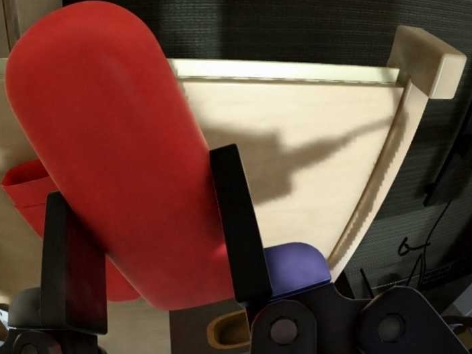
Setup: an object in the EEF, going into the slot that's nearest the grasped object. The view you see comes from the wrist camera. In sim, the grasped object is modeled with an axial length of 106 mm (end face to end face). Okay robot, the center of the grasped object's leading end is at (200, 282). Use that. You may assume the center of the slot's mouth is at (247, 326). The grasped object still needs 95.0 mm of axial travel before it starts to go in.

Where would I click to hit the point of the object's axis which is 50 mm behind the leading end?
(152, 203)
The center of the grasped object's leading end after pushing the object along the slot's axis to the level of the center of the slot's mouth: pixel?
(244, 350)
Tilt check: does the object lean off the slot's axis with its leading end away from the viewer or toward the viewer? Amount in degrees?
away, 2.1 deg
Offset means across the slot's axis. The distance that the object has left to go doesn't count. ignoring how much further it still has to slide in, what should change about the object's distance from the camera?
make it farther
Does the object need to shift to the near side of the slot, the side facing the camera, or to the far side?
far
